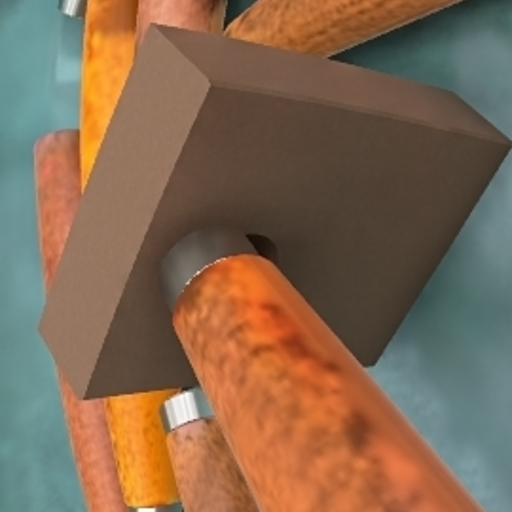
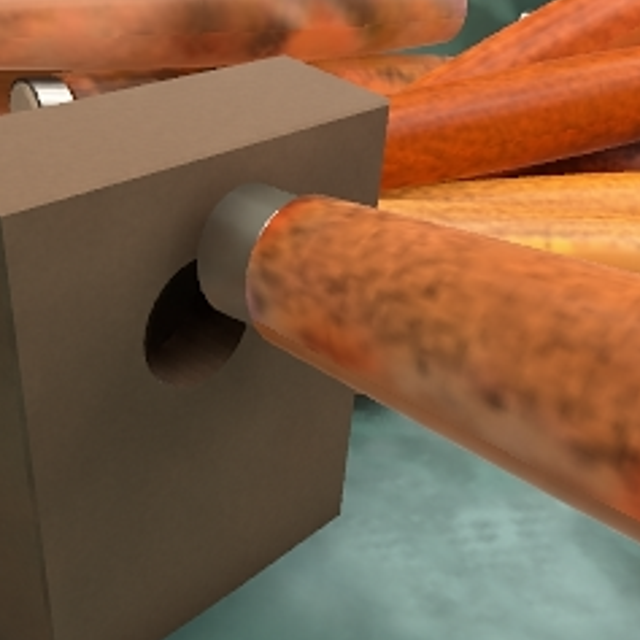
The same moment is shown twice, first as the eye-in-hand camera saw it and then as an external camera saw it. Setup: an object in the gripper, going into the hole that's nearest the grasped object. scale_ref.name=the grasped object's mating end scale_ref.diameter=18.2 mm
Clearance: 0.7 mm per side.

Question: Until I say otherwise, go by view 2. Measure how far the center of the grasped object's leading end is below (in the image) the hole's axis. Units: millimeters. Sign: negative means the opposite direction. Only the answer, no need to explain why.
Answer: -11
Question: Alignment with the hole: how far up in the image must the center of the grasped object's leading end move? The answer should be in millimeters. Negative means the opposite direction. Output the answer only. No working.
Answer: -11
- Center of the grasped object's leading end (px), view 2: (238, 246)
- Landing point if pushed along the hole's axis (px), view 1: (196, 255)
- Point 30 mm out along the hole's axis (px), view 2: (368, 420)
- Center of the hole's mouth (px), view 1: (232, 277)
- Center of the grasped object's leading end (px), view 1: (201, 261)
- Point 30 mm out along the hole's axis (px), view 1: (321, 386)
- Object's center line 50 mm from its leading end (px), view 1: (340, 475)
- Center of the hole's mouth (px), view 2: (200, 322)
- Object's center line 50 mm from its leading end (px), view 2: (562, 374)
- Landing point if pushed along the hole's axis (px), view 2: (228, 241)
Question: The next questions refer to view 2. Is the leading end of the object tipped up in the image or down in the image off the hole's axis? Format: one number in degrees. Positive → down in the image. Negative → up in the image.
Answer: 5
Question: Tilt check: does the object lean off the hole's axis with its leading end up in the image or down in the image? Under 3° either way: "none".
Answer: Down
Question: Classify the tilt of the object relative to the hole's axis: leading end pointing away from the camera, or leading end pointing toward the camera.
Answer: Away
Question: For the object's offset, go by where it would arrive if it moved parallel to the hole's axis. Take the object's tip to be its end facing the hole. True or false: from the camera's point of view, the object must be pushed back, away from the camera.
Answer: True
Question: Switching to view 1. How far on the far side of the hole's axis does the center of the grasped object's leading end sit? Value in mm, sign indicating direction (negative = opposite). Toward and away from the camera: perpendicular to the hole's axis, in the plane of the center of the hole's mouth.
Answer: -11
